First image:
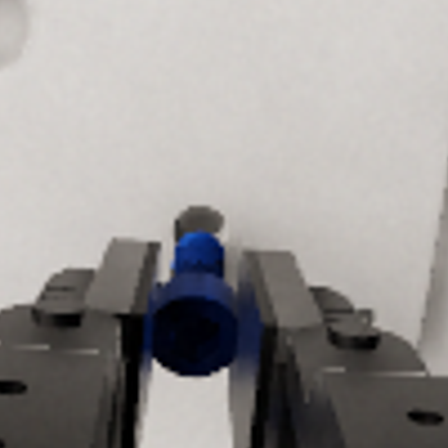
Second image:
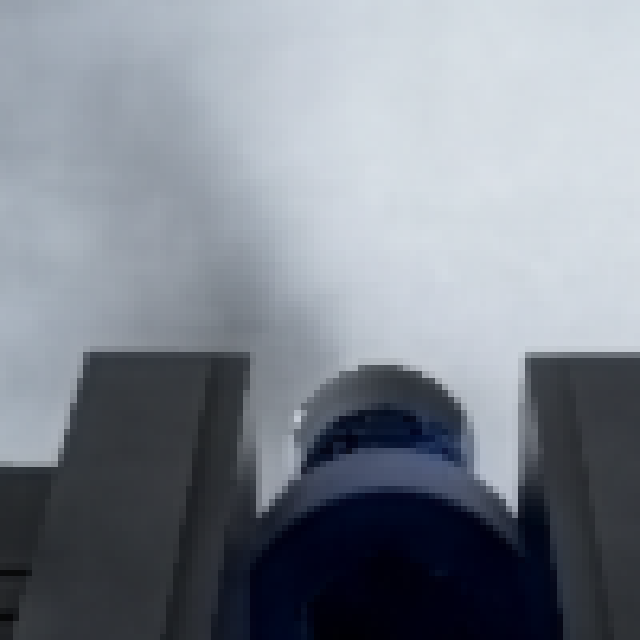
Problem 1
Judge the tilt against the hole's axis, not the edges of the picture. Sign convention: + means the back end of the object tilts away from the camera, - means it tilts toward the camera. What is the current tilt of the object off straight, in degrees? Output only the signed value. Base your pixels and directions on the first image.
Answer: +2
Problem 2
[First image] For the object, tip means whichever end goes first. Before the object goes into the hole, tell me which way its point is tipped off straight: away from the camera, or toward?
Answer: Toward
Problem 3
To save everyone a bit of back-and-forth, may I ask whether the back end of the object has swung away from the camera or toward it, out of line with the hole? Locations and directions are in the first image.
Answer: Away
